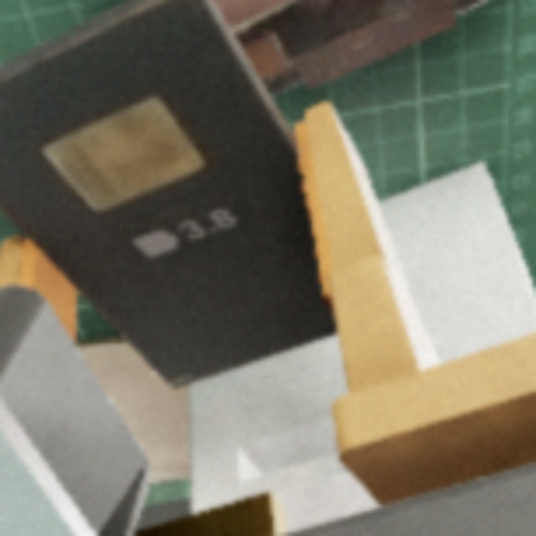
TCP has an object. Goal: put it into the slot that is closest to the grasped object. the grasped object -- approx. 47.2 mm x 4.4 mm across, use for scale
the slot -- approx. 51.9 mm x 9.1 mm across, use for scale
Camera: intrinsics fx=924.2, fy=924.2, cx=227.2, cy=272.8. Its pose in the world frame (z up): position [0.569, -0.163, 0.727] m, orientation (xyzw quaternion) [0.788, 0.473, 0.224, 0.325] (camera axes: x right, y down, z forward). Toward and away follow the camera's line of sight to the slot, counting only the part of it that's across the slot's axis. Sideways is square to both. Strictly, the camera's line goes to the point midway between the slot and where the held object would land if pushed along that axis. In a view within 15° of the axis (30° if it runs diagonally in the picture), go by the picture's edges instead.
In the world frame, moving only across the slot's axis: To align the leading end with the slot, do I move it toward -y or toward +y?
+y
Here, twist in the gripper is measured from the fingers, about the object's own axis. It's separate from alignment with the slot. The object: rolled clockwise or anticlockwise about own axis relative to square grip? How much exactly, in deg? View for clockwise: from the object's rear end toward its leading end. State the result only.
Clockwise, 1 degree
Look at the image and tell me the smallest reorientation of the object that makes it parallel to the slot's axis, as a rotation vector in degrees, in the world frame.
[0, 0, -1]
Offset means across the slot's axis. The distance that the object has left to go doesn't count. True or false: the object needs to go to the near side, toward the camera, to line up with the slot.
True
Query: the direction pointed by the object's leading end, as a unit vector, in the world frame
[1.00, 0.01, 0.00]
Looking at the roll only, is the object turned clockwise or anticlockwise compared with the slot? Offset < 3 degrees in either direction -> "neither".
neither
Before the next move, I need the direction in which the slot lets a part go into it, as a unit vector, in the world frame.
[1.00, 0.00, 0.00]
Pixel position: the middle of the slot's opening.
(347, 430)
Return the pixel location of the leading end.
(278, 347)
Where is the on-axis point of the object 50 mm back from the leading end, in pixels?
(144, 173)
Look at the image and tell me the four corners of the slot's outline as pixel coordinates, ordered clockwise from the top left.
(237, 447), (460, 376), (470, 412), (239, 482)
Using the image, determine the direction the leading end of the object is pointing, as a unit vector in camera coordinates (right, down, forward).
[0.46, 0.60, 0.66]
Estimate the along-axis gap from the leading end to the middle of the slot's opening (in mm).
30.8 mm
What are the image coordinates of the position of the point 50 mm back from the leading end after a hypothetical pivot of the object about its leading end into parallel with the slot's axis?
(146, 173)
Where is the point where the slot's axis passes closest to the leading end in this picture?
(288, 352)
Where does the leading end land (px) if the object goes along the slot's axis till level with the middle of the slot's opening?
(338, 425)
